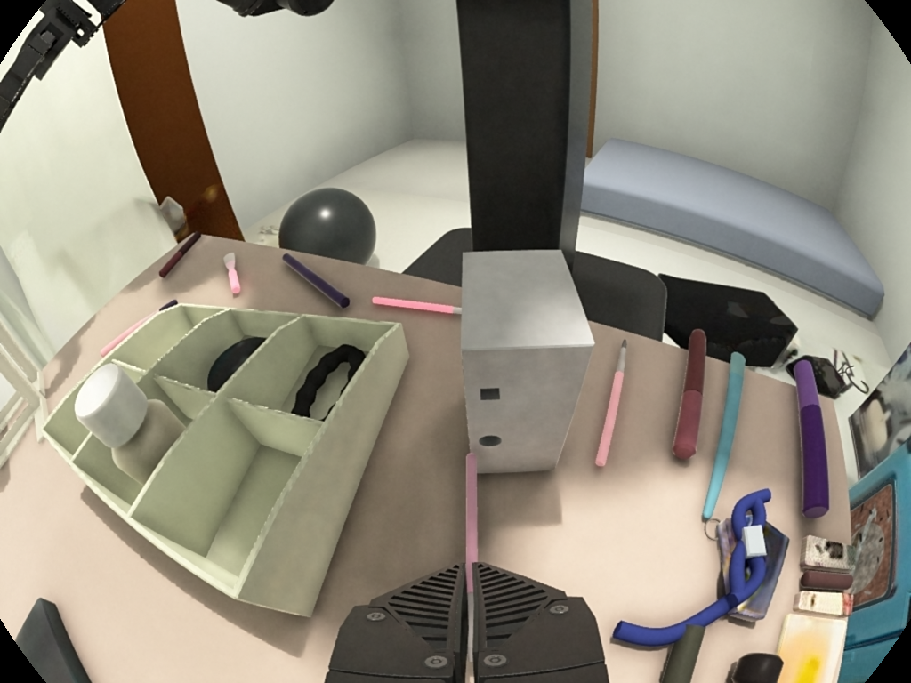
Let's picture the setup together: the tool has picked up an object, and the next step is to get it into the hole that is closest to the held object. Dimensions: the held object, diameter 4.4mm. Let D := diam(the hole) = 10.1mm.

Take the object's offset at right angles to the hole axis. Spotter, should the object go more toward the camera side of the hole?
Yes
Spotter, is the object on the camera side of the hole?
No
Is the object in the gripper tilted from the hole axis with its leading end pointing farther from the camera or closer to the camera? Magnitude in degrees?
1 deg closer
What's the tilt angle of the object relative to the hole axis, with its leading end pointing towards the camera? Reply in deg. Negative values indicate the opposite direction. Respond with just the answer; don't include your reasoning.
+1
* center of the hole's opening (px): (490, 441)
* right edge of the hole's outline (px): (501, 440)
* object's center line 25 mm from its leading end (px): (471, 506)
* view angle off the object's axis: 64 deg
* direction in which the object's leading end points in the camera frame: [0.02, -0.72, 0.70]
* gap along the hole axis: 2 mm
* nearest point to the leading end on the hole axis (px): (490, 445)
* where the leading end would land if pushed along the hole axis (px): (471, 450)
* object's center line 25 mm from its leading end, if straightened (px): (471, 506)
